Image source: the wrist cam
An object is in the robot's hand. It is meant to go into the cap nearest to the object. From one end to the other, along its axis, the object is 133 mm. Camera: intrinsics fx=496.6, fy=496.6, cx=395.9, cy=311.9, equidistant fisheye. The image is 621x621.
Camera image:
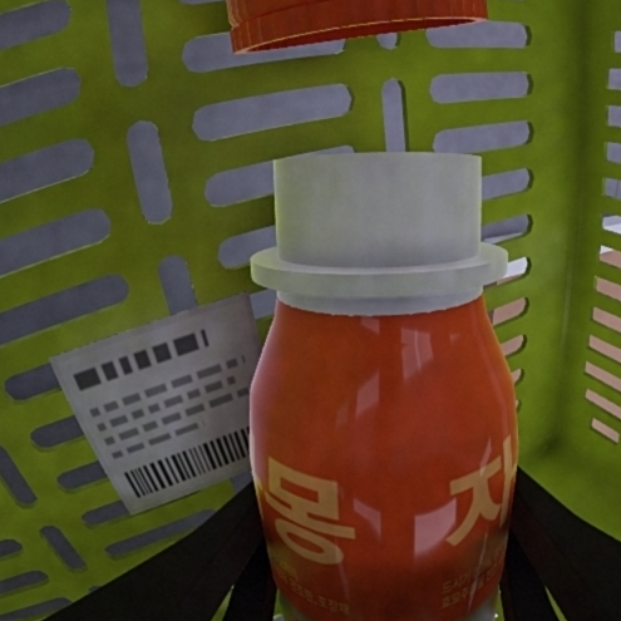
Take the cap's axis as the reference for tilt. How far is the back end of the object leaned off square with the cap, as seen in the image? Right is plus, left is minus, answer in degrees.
-6.5°
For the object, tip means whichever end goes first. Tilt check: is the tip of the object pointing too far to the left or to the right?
right
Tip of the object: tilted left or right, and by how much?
Right by 6.5°
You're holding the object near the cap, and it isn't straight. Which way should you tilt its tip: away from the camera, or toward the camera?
toward
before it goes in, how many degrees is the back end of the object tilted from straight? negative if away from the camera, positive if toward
+14.2°
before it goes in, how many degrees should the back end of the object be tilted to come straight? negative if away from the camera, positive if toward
-14.2°
